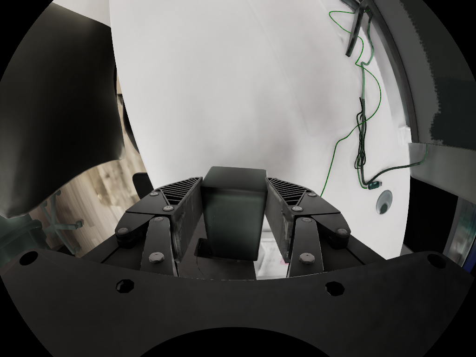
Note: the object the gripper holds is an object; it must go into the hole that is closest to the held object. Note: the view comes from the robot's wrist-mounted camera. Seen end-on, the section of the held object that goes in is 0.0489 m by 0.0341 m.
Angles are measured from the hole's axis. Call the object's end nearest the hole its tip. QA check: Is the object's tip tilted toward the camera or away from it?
The tip is tilted 18.3° away from the camera.
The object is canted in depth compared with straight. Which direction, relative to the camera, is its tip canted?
Away from the camera
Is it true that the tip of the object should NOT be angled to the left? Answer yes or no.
no
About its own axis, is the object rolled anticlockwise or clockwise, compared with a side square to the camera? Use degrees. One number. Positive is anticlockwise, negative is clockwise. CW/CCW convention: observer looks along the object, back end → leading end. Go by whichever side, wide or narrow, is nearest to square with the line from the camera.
-6.9
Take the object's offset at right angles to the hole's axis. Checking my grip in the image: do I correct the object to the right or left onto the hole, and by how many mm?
Left, 18 mm
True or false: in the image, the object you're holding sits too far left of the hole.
False
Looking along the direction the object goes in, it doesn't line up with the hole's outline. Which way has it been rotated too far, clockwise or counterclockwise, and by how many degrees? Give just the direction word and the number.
clockwise 7.2
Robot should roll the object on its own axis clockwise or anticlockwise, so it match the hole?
anticlockwise
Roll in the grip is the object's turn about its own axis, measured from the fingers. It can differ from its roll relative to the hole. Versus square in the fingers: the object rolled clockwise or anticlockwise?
clockwise
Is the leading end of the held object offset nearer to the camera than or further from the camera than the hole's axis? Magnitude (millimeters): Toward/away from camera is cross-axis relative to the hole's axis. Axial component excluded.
nearer, 2 mm
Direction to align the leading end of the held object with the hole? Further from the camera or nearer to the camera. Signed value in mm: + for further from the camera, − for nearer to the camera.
2
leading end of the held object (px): [235, 247]
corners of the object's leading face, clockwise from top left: [217, 233], [258, 237], [257, 261], [211, 257]
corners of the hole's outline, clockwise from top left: [198, 237], [240, 243], [242, 262], [193, 255]
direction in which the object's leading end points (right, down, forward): [-0.01, 0.86, 0.52]
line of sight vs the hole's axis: 53.0 degrees
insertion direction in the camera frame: [-0.17, 0.96, 0.23]
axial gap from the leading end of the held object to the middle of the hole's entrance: 9 mm
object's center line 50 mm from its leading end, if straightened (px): [244, 205]
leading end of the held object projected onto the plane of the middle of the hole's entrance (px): [234, 253]
